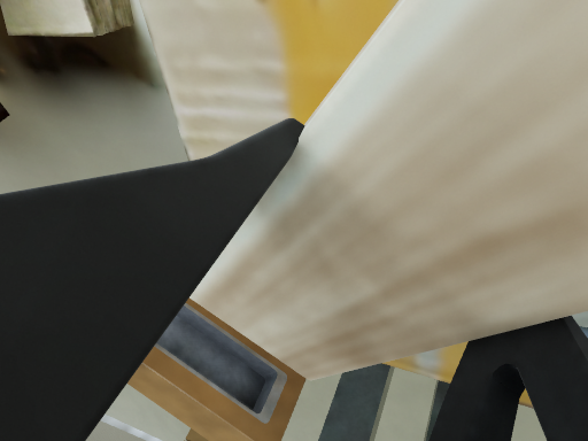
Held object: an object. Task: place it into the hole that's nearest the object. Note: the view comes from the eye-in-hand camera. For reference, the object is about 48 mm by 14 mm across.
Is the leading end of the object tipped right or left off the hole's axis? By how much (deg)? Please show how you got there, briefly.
Leading end at (255, 318)
50 mm back along its center line: (329, 271)
If it were straight, that would be at (348, 245)
The difference has a component of 20.6 px left
At about 3.83 px/mm, that's 20.6 / 3.83 = 5.4 mm
Its back end leans asin(5.4 / 50) = 6° that way, so its leading end points right
Answer: right, 6°
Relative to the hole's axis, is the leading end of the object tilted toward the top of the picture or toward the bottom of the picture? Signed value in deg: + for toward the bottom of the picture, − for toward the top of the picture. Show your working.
Leading end at (255, 318)
50 mm back along its center line: (329, 271)
If it were straight, that would be at (348, 245)
The difference has a component of 28.2 px toward the bottom of the picture
At about 3.95 px/mm, that's 28.2 / 3.95 = 7.1 mm
Its back end leans asin(7.1 / 50) = 8° that way, so its leading end points toward the top of the picture
Answer: -8
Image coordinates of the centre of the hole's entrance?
(211, 352)
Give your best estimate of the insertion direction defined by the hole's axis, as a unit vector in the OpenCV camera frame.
[-0.38, 0.50, 0.78]
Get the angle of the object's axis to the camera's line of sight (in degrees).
23°
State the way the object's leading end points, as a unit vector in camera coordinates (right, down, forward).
[-0.27, 0.39, 0.88]
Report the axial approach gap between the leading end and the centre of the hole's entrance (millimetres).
36.5 mm
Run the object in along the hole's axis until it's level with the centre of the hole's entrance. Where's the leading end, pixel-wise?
(212, 352)
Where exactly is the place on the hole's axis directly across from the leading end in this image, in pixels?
(253, 318)
